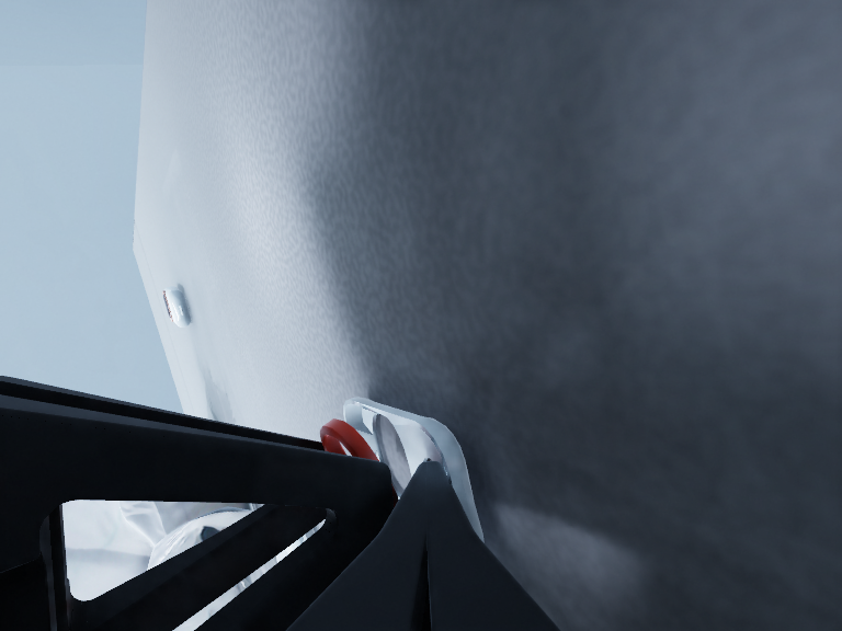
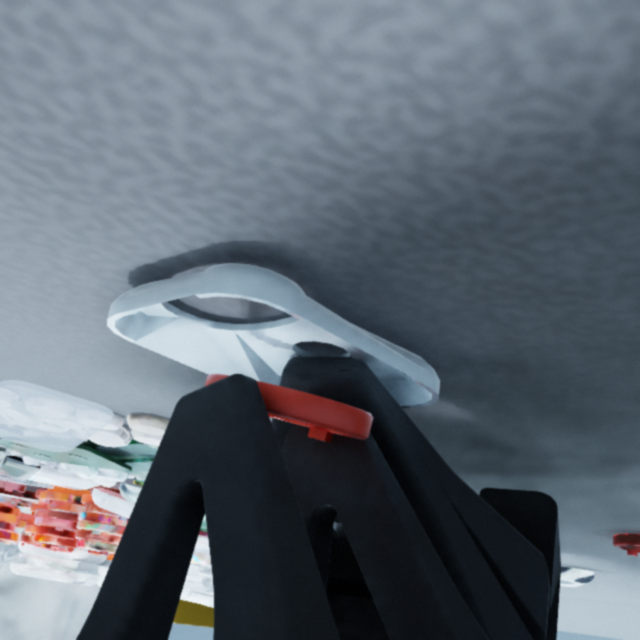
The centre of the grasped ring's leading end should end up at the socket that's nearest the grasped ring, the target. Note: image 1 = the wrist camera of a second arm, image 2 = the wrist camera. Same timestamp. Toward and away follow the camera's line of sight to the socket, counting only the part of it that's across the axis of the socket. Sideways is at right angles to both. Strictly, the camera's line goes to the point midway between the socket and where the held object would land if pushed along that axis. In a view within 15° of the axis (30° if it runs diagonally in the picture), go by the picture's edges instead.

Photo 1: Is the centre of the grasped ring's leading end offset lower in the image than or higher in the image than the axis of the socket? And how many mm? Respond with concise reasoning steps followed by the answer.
Leading end at (366, 467), socket at (398, 477)
Gap along the axis ≈ 6.4 mm
Pushed straight in, it lands at (389, 456)
Its miss has a component of 23.0 px up in the image
Scale that way ≈ 4.2 px/mm
Offset = 23.0 / 4.2 = 5.5 mm
So: Higher, 5.5 mm

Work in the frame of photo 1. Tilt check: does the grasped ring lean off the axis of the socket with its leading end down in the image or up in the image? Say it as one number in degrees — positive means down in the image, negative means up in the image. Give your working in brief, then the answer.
Leading end at (366, 467)
10 mm back along its center line: (332, 494)
If it were straight, that would be at (327, 485)
The difference has a component of 10.2 px down in the image
At about 4.48 px/mm, that's 10.2 / 4.48 = 2.3 mm
Its tail end leans asin(2.3 / 10) = 13° that way, so its leading end points up in the image
So: -13

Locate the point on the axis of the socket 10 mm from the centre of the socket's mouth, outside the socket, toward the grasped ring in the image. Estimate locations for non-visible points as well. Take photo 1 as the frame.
(361, 496)

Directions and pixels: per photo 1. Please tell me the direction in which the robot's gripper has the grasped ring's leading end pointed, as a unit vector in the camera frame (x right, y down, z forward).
[0.72, -0.46, 0.52]

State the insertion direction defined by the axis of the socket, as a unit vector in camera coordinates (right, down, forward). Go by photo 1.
[0.83, -0.26, 0.50]

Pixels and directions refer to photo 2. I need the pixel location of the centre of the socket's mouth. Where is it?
(281, 362)

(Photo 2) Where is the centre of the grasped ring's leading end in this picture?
(289, 393)

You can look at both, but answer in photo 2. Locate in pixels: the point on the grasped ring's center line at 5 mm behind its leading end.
(280, 424)

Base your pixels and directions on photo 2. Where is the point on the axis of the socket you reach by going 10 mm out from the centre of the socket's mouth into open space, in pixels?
(271, 421)

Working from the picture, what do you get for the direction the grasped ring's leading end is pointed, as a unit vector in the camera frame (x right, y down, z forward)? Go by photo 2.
[0.26, -0.95, 0.16]

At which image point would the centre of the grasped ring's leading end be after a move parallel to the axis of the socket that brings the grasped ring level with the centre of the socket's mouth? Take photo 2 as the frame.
(295, 354)
